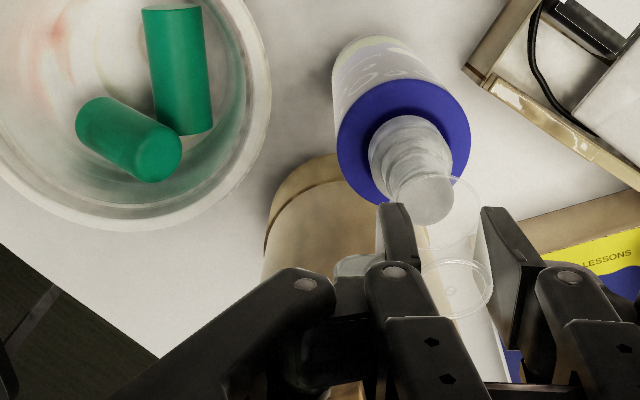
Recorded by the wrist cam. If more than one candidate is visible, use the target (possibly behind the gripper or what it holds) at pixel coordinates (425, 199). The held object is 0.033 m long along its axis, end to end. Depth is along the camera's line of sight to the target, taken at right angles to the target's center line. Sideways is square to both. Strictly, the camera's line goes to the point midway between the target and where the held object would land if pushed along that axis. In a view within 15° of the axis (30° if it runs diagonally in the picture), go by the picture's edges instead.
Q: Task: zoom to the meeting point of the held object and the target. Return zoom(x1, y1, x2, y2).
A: zoom(340, 140, 550, 350)
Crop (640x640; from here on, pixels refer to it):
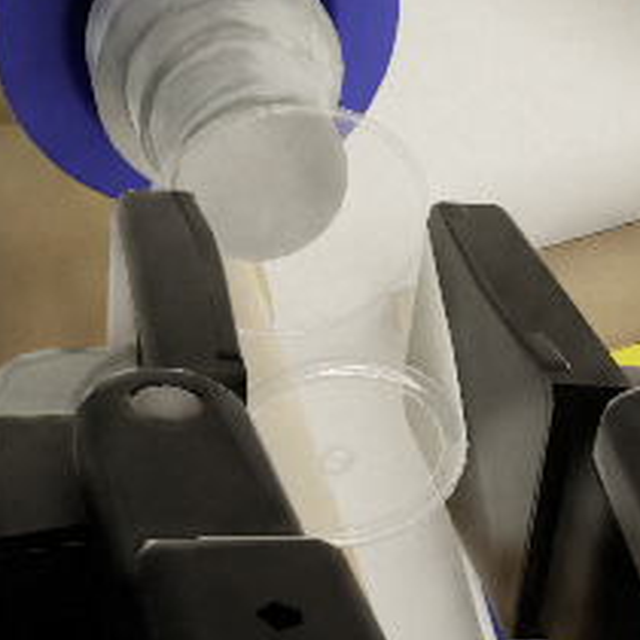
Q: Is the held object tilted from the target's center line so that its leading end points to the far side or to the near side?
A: Near side
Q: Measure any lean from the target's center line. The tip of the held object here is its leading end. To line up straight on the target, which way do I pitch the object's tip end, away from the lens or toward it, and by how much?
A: Away from the lens, 11°
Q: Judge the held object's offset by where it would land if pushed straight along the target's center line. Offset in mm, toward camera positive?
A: -2.9 mm
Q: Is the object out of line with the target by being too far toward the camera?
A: No
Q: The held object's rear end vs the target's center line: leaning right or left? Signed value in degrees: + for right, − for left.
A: -6
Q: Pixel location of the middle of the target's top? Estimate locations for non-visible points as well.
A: (260, 181)
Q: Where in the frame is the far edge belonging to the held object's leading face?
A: (329, 325)
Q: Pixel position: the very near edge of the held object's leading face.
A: (236, 112)
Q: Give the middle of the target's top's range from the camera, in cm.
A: 18.8 cm
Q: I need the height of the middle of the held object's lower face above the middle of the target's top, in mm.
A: 4.5 mm
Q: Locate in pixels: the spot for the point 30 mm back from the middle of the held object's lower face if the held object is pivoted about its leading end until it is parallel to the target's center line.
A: (345, 370)
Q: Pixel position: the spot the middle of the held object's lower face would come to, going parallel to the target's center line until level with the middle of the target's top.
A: (277, 204)
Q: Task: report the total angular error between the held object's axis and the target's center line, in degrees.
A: 13°
